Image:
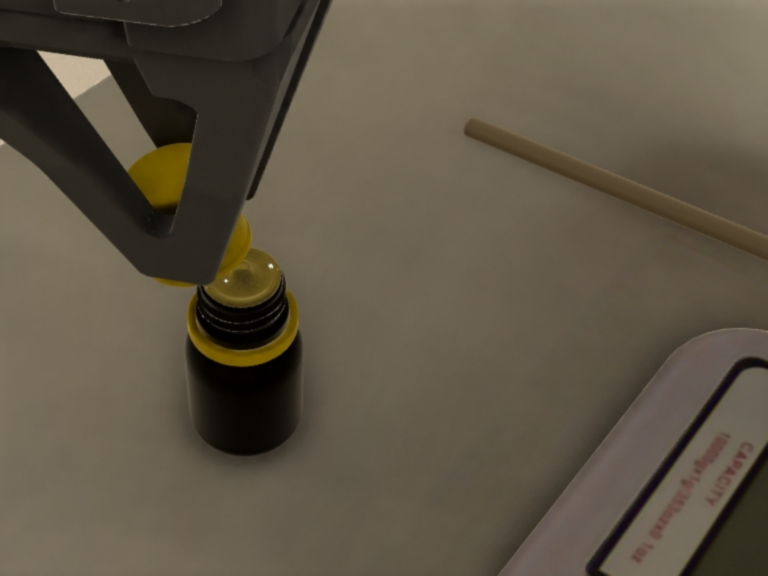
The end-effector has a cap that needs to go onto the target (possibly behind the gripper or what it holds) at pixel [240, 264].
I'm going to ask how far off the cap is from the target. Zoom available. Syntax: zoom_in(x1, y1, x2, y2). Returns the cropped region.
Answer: zoom_in(70, 150, 250, 330)
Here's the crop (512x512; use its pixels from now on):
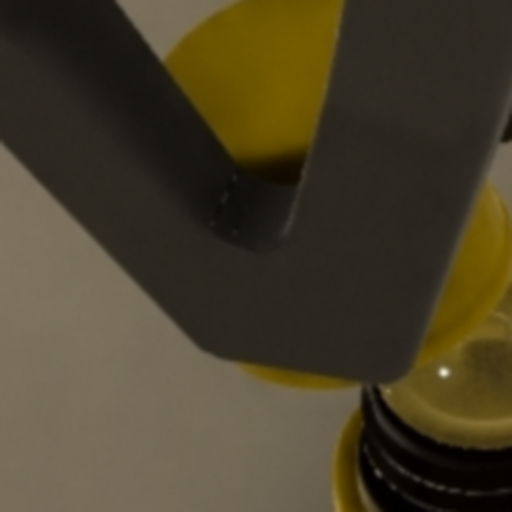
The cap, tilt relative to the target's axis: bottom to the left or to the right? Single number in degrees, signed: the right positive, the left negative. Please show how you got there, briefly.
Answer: Bottom at [363, 277]
10 mm back along its center line: [322, 169]
If it were straight, that would be at [356, 175]
The difference has a component of 33.5 px to the left
At about 15.19 px/mm, that's 33.5 / 15.19 = 2.2 mm
Its upper end leans asin(2.2 / 10) = 13° that way, so its bottom points to the right
=> 13
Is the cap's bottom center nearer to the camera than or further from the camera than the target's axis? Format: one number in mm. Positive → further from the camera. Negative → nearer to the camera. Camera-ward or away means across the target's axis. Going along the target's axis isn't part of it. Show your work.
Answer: Bottom at [363, 277], target at [486, 327]
Gap along the axis ≈ 4.1 mm
Pushed straight on, it lands at [366, 318]
Its miss has a component of 15.2 px further from the camera
Scale that way ≈ 10.74 px/mm
Offset = 15.2 / 10.74 = 1.4 mm
=> 1.4
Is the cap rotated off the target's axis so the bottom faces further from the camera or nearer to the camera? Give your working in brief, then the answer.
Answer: If it were straight, the cap would be seen about 43° from end-on
It's seen about 50° from end-on
Its upper end leans 50 - 43 = 7° further from the camera, so its bottom points nearer to the camera
=> Nearer
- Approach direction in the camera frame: [-0.06, 0.65, 0.75]
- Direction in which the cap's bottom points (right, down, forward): [0.18, 0.70, 0.69]
